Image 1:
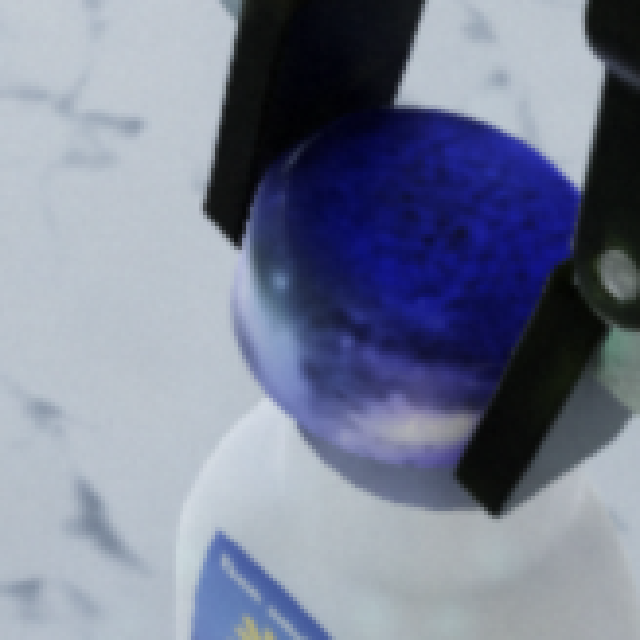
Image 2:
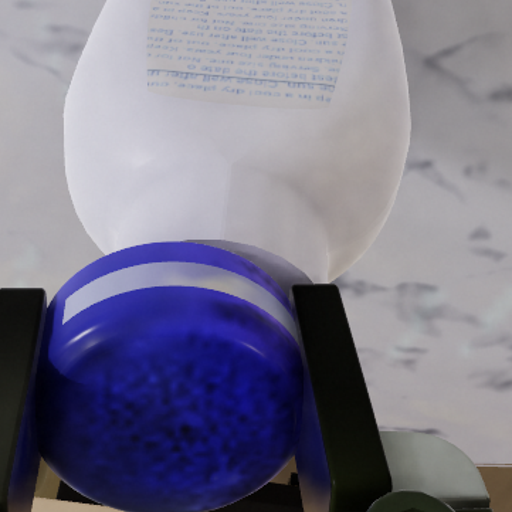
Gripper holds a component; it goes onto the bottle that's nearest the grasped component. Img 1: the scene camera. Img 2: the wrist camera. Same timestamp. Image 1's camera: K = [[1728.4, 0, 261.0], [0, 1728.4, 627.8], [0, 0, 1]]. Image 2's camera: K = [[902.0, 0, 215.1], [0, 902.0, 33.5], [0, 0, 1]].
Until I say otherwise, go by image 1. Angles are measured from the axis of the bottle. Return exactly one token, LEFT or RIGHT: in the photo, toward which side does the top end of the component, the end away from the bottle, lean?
RIGHT

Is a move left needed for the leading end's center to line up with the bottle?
No

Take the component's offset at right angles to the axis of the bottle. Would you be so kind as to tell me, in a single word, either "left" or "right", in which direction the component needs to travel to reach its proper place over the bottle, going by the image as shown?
right

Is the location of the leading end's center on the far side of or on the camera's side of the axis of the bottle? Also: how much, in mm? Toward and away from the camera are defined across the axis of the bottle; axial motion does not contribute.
Far side, 4.0 mm

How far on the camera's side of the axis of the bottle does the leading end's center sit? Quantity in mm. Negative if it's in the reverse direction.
-4.0
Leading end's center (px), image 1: (403, 325)
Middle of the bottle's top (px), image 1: (443, 380)
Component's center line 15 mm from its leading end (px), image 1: (436, 237)
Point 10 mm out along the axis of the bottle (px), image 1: (451, 323)
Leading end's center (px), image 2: (169, 345)
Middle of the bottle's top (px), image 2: (214, 326)
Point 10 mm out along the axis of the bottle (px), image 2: (209, 378)
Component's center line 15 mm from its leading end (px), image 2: (169, 422)
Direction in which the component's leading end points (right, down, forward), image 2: [-0.05, -0.40, 0.91]
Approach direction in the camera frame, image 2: [0.07, -0.50, 0.87]
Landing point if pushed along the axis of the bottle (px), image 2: (172, 324)
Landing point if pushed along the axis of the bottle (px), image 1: (400, 347)

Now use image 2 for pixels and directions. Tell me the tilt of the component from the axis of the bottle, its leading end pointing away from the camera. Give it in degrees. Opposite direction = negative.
7
